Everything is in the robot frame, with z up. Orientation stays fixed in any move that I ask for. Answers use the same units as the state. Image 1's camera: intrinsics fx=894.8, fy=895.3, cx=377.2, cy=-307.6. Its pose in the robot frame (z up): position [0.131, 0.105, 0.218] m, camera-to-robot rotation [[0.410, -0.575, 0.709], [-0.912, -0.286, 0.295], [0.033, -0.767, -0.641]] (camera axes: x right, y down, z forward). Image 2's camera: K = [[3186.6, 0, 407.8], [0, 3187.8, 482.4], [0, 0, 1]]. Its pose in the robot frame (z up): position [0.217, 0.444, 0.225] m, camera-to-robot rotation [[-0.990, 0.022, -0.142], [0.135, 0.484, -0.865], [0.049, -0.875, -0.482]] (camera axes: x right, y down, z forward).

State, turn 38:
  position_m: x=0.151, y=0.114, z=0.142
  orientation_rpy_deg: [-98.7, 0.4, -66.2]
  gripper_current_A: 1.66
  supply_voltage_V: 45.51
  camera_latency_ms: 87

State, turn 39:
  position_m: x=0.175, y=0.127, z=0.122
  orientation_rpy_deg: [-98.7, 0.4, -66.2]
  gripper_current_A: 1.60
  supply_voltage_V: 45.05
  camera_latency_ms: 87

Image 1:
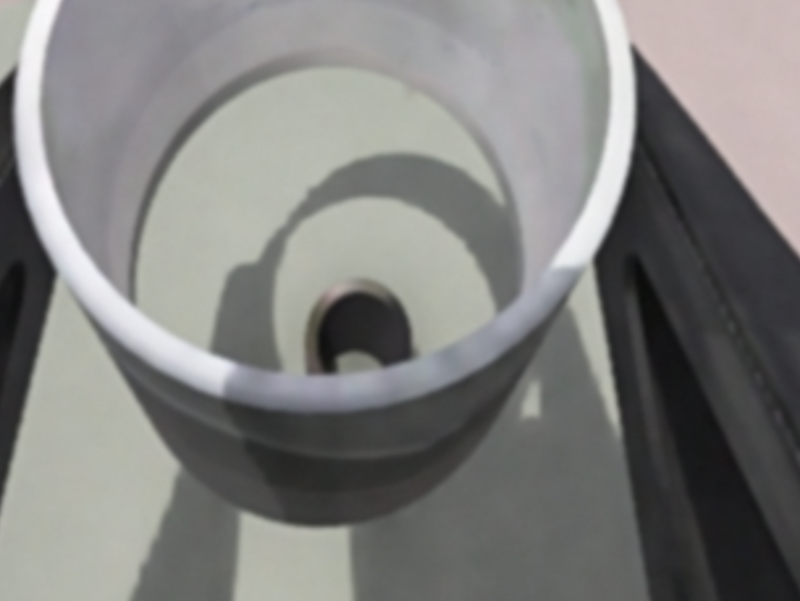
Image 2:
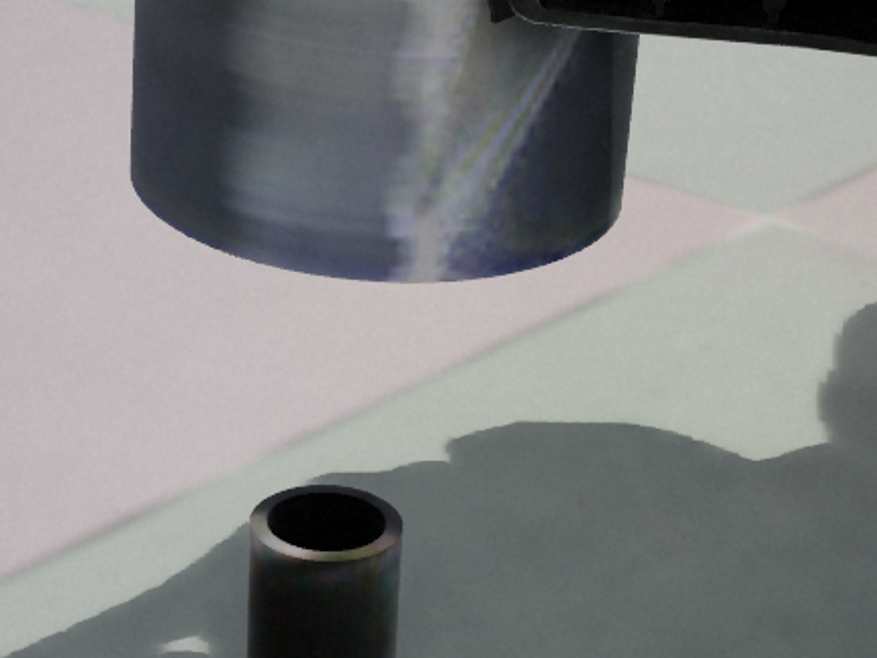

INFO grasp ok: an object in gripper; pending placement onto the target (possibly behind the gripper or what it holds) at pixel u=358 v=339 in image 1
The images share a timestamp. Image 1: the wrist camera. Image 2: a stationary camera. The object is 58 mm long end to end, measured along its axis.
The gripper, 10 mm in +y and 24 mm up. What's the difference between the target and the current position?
x=0.000, y=0.010, z=0.024

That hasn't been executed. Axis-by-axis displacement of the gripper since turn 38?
x=0.024, y=0.013, z=-0.020
